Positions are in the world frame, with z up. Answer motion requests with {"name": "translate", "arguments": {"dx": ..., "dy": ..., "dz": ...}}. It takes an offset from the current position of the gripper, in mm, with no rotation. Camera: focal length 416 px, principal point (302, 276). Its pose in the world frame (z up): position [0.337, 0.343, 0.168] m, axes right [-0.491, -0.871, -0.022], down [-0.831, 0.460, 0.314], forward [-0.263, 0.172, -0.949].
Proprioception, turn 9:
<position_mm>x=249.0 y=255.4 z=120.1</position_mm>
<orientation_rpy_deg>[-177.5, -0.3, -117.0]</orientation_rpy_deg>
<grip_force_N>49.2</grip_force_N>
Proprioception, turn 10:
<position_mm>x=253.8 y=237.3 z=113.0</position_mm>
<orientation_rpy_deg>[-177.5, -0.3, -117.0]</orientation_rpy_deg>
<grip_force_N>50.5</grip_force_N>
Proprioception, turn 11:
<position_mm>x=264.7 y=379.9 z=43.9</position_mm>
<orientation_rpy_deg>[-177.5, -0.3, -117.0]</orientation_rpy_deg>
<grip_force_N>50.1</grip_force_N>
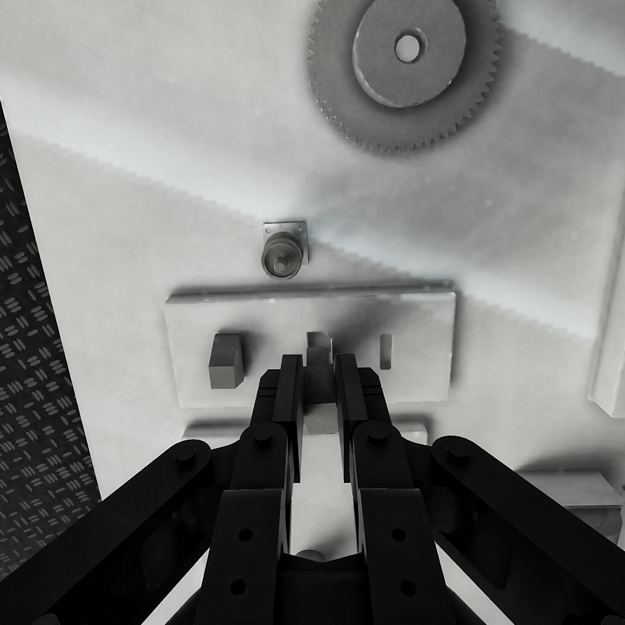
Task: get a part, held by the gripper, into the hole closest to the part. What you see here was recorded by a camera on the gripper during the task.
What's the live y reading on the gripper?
379.9
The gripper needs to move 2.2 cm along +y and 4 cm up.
{"name": "translate", "arguments": {"dx": 0.0, "dy": 22.0, "dz": 40.0}}
